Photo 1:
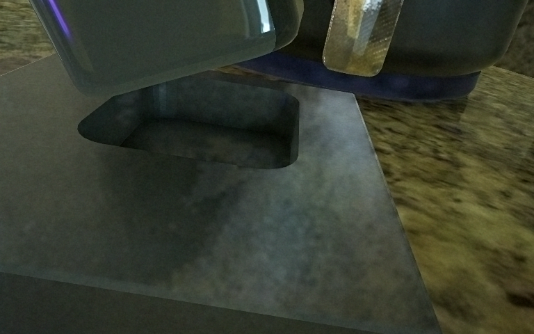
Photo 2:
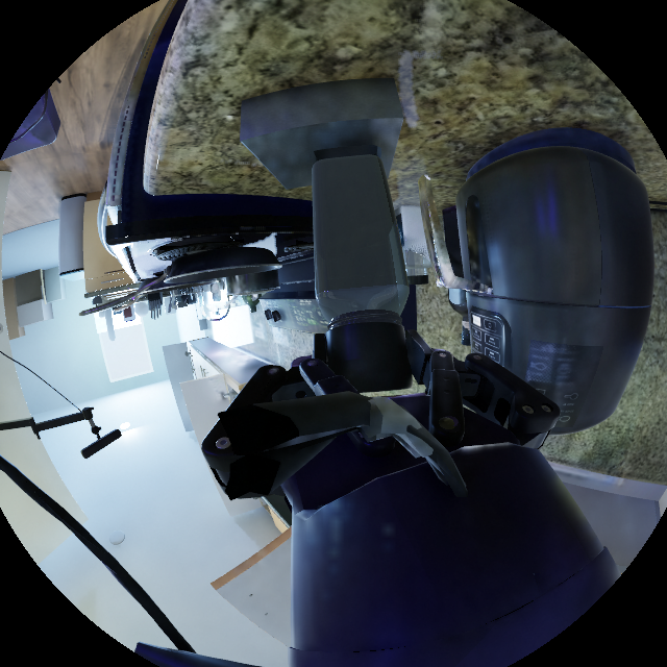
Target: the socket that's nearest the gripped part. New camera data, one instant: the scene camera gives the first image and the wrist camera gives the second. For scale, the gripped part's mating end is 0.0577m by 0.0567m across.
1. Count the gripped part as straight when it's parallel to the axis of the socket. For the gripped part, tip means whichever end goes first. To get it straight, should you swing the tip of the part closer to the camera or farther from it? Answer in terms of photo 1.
farther
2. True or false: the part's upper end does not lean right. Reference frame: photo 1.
true
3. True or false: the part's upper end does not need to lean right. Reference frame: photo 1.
false
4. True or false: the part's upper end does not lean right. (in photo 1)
true
